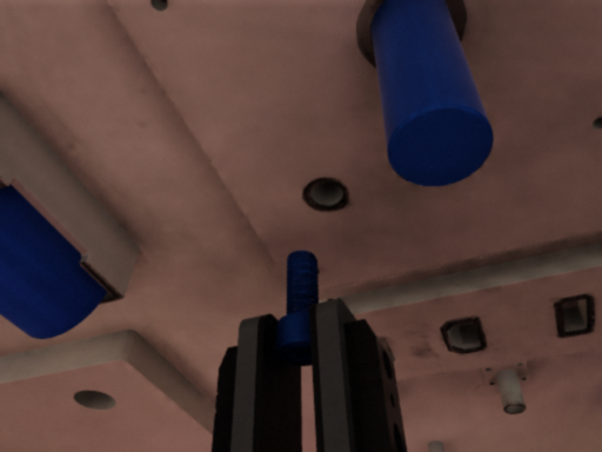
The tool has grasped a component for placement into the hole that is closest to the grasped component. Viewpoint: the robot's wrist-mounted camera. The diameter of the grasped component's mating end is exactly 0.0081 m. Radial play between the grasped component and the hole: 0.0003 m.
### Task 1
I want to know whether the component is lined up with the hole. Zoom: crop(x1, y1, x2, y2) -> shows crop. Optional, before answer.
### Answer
crop(190, 150, 440, 400)
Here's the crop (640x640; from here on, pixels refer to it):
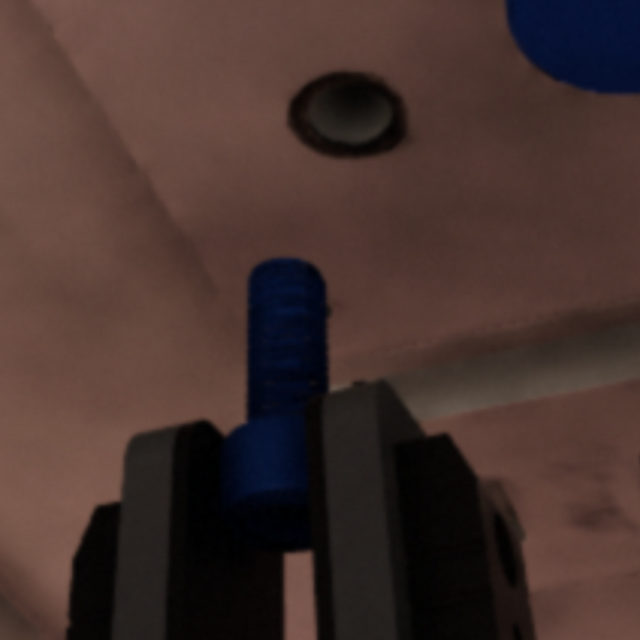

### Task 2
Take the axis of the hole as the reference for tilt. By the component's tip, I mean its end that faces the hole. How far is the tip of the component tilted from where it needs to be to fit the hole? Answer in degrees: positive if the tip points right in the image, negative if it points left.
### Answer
-2°

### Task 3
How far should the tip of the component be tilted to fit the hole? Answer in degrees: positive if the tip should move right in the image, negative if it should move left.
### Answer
+2°

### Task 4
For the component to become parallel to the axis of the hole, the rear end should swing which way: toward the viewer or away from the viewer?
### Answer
Toward

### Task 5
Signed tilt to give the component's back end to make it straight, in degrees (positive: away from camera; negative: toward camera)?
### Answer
-3°

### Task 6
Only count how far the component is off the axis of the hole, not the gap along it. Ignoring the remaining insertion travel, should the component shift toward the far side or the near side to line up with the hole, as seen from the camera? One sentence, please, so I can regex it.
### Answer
It should shift toward the near side.

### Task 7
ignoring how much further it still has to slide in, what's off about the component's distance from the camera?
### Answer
it's too far

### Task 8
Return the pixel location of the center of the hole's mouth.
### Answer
[349, 116]

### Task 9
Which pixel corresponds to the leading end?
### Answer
[287, 280]

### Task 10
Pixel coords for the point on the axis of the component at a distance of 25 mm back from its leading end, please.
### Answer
[288, 493]

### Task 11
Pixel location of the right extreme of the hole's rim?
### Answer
[392, 117]

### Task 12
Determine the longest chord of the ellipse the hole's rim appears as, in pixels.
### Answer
84 px

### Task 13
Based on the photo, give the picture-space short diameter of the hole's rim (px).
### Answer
62 px

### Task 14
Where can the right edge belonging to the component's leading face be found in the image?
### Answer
[326, 280]

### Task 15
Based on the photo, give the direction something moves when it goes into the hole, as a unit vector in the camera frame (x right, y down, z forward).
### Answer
[0.03, -0.72, 0.70]

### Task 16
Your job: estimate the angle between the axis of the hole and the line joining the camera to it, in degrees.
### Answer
42°

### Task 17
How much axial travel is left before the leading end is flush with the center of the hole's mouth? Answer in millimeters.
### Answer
12 mm

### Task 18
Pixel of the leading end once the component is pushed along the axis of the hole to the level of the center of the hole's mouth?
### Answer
[290, 196]

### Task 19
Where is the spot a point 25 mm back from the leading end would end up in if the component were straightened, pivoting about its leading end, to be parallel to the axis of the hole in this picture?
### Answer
[279, 485]
